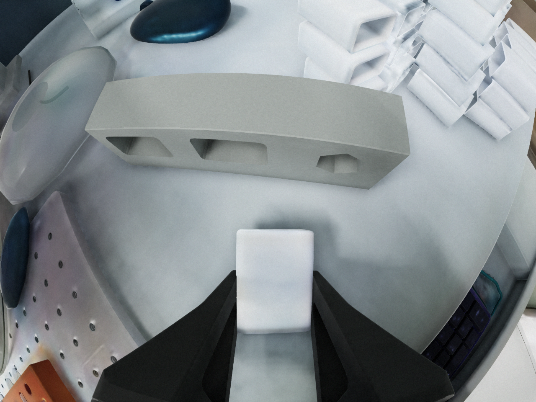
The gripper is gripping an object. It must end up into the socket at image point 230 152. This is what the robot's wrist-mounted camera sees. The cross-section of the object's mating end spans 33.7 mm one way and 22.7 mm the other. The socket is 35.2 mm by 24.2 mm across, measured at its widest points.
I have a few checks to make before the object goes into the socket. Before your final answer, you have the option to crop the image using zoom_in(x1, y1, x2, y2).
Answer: zoom_in(110, 92, 420, 402)
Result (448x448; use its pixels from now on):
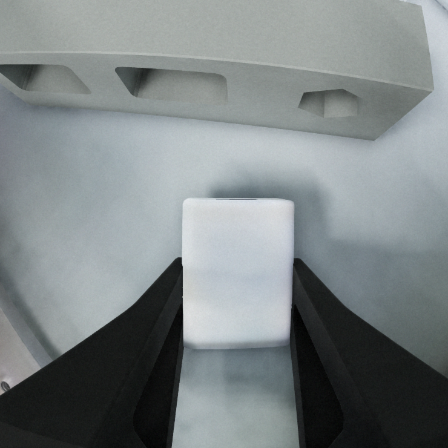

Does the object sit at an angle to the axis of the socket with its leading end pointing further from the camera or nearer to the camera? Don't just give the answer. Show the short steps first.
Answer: If it were straight, the object would be seen about 83° from end-on
It's seen about 92° from end-on
Its rear end leans 92 - 83 = 9° further from the camera, so its leading end points nearer to the camera
=> Nearer

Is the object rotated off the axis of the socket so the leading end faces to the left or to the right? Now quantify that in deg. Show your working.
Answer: Leading end at [236, 199]
30 mm back along its center line: [235, 290]
If it were straight, that would be at [224, 293]
The difference has a component of 12.3 px to the right
At about 3.12 px/mm, that's 12.3 / 3.12 = 3.9 mm
Its rear end leans asin(3.9 / 30) = 7° that way, so its leading end points to the left
=> 7° left

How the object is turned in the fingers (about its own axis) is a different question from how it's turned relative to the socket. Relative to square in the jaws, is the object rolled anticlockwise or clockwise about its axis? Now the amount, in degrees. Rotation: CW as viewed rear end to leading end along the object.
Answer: 6° clockwise

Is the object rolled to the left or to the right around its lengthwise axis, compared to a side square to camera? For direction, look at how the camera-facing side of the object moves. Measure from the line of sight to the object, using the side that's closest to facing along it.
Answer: Right

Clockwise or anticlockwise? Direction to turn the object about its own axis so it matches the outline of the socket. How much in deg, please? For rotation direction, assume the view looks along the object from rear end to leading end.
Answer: 7° anticlockwise

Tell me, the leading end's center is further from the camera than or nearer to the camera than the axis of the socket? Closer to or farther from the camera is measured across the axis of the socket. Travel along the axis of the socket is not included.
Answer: Further

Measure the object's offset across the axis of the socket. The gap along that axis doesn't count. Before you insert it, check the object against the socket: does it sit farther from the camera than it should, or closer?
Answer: Farther

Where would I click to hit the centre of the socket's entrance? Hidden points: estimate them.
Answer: [173, 87]

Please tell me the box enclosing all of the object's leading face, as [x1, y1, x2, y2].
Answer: [182, 197, 297, 200]

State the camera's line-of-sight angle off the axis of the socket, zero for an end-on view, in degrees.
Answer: 66

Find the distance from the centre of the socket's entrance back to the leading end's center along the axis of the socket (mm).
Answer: 32.2

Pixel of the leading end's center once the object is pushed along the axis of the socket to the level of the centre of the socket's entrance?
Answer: [248, 105]

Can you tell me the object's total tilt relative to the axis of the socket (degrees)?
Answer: 11
